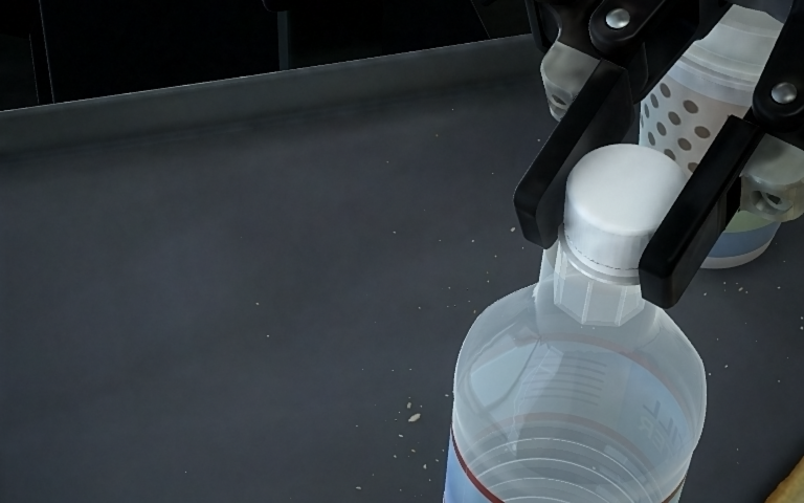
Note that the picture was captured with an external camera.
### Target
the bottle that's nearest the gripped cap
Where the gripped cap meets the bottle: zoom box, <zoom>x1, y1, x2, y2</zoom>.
<zoom>490, 120, 710, 340</zoom>
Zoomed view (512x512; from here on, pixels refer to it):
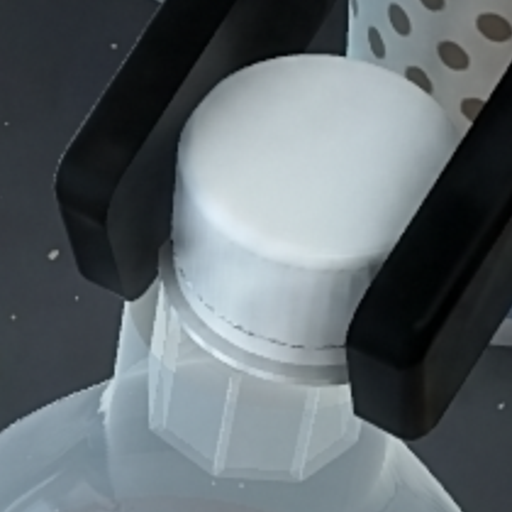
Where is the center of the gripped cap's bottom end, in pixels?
[307, 273]
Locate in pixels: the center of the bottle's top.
[270, 308]
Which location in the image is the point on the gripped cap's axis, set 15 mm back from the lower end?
[321, 162]
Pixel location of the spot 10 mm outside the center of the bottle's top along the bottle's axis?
[285, 232]
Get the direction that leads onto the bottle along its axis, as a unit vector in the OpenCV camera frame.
[-0.03, 0.70, 0.71]
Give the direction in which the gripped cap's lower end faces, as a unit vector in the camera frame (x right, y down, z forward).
[0.03, 0.65, 0.76]
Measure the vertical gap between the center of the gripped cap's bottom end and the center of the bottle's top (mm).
7.9 mm
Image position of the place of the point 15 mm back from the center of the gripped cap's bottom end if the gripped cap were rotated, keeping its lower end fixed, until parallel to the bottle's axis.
[331, 153]
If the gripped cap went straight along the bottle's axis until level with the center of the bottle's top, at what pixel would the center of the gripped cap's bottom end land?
[294, 333]
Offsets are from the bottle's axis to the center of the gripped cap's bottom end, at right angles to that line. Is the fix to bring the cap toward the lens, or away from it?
Away from the lens, 2.6 mm.
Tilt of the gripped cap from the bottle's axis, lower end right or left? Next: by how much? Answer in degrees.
Right, 3°
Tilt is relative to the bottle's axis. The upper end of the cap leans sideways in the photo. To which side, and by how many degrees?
Left, 3°
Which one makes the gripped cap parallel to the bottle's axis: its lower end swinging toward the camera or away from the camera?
Toward
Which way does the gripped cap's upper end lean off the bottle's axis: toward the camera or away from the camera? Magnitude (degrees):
Toward, 5°
